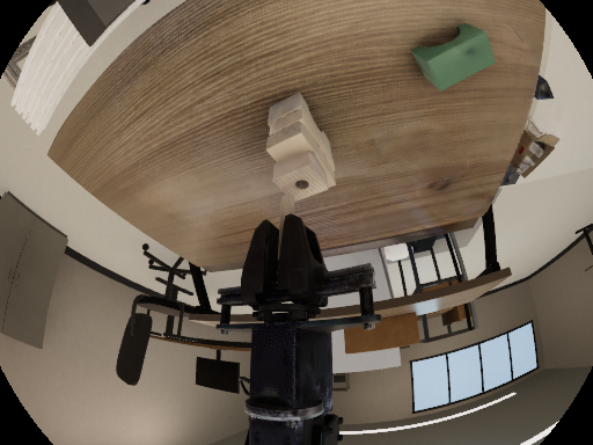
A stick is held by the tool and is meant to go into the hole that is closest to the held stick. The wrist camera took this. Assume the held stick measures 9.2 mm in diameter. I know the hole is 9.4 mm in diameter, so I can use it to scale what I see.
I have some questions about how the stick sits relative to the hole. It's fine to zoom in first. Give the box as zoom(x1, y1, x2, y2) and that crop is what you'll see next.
zoom(210, 140, 330, 260)
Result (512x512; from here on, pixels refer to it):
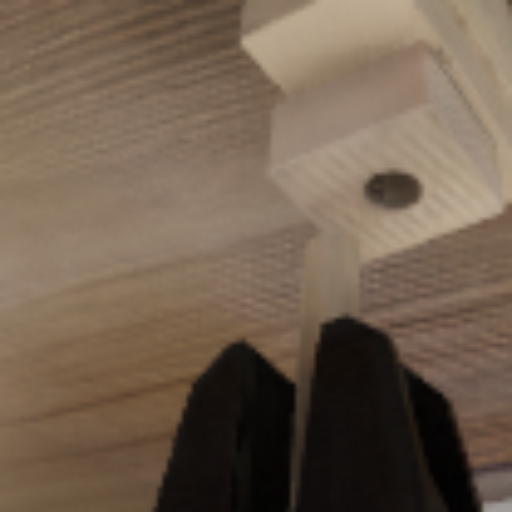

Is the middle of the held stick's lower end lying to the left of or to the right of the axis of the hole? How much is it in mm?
left, 10.3 mm

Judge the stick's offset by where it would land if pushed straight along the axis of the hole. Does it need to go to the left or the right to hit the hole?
right

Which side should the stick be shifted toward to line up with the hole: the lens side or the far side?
the lens side

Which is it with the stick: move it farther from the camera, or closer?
Move it closer to the camera, 6.9 mm.

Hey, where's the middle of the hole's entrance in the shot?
[393, 192]

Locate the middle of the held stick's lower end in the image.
[331, 249]

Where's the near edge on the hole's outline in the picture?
[393, 172]

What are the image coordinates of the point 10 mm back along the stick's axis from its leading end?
[330, 298]

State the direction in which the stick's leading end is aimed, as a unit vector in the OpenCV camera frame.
[0.01, -0.84, 0.55]

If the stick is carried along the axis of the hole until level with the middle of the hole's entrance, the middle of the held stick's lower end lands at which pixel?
[332, 221]

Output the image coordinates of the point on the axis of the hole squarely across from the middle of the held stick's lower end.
[394, 221]

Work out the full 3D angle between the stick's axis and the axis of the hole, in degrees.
1°
